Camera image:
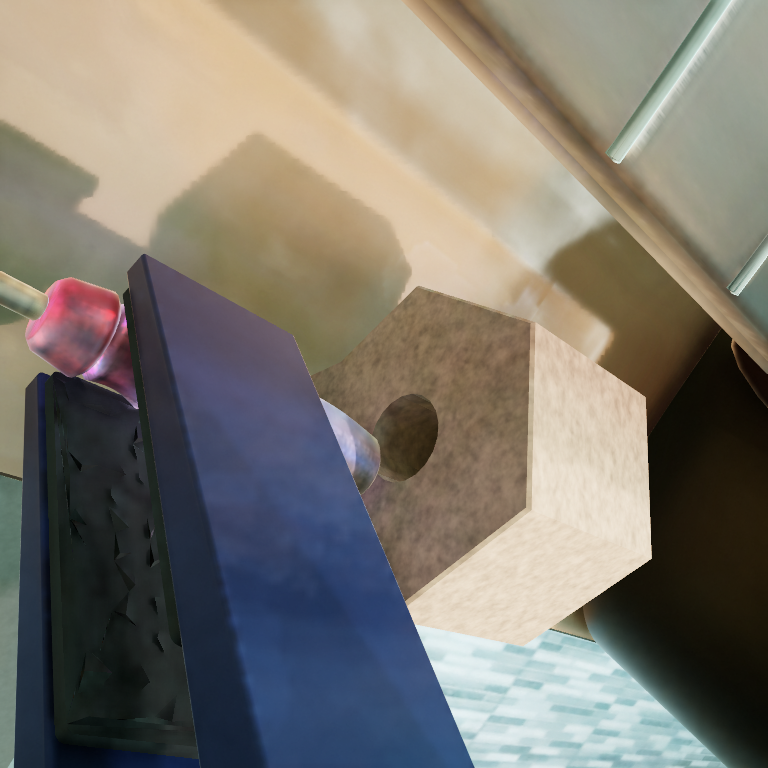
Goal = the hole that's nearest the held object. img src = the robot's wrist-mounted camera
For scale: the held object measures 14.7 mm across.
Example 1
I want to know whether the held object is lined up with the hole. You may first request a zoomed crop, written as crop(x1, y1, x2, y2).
crop(250, 350, 500, 600)
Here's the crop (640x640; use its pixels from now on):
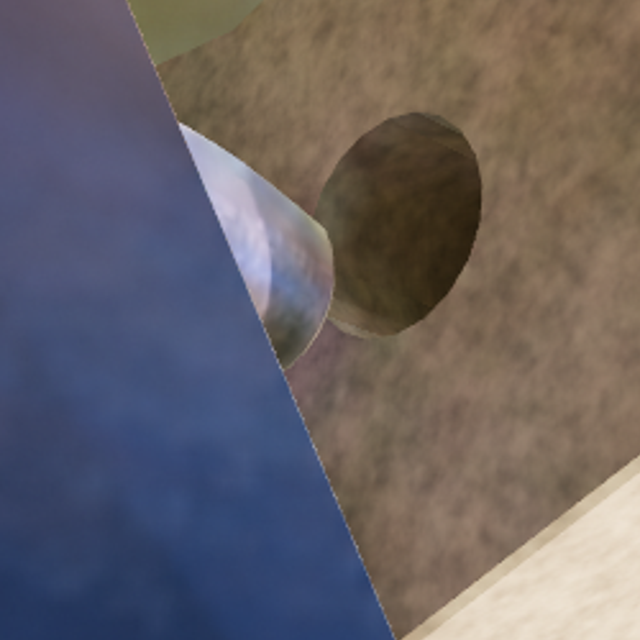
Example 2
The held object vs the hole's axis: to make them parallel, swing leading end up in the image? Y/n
yes
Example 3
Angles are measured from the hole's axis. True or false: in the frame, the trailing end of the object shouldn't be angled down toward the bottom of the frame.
False
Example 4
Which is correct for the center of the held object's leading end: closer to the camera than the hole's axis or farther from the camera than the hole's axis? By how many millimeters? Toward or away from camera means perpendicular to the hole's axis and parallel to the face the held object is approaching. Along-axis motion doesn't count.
farther, 4.8 mm
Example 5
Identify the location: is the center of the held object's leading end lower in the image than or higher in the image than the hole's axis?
lower
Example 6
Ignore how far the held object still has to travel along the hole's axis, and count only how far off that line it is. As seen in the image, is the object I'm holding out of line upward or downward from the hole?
downward
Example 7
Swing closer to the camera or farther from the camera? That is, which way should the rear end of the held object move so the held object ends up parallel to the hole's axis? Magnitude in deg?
closer, 5°
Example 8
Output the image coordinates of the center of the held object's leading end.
[281, 307]
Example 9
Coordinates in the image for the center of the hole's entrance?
[391, 223]
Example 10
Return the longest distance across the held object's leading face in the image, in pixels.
185 px
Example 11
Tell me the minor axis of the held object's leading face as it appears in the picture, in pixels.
109 px
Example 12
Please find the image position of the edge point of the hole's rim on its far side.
[318, 197]
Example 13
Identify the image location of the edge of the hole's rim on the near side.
[471, 252]
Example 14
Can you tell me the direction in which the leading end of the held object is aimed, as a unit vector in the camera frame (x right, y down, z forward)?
[0.70, 0.43, 0.57]
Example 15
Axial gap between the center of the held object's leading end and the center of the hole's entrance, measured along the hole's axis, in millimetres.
2.1 mm
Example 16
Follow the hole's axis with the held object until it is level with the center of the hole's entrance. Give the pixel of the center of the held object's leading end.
[303, 315]
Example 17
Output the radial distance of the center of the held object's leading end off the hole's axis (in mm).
9.2 mm
